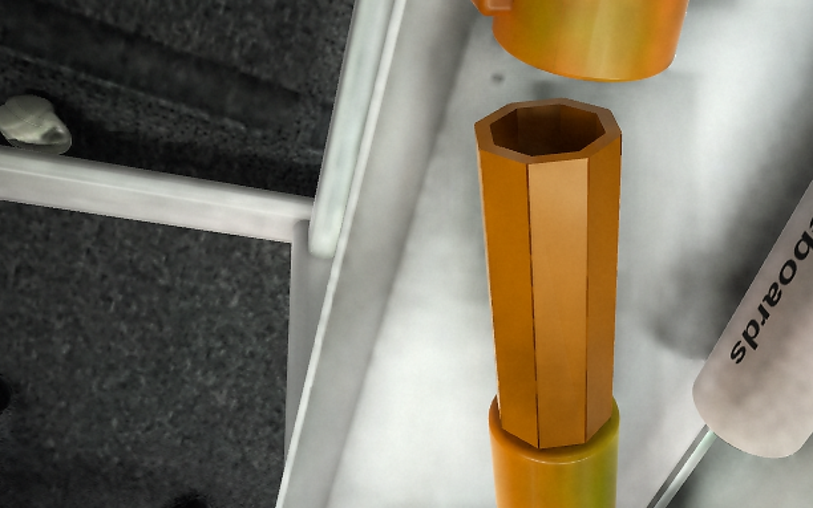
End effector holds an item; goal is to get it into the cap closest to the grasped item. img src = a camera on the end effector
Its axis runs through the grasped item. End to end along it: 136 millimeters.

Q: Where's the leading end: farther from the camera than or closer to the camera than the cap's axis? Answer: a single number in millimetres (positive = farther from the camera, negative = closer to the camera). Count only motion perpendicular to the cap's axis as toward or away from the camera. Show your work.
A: Leading end at [546, 128], cap at [582, 41]
Gap along the axis ≈ 7.2 mm
Pushed straight in, it lands at [560, 53]
Its miss has a component of 15.3 px closer to the camera
Scale that way ≈ 4.57 px/mm
Offset = 15.3 / 4.57 = 3.3 mm
Answer: -3.3
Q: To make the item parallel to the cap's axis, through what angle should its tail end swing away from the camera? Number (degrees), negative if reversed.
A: 1
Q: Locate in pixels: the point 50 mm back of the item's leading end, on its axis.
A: [555, 485]
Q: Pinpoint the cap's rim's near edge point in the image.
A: [576, 76]
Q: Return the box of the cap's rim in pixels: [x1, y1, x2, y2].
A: [499, 9, 664, 79]
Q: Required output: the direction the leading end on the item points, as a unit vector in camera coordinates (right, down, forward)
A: [-0.06, -0.78, -0.62]
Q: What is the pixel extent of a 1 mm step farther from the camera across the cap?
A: 4.4
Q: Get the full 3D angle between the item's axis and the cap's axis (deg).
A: 11°
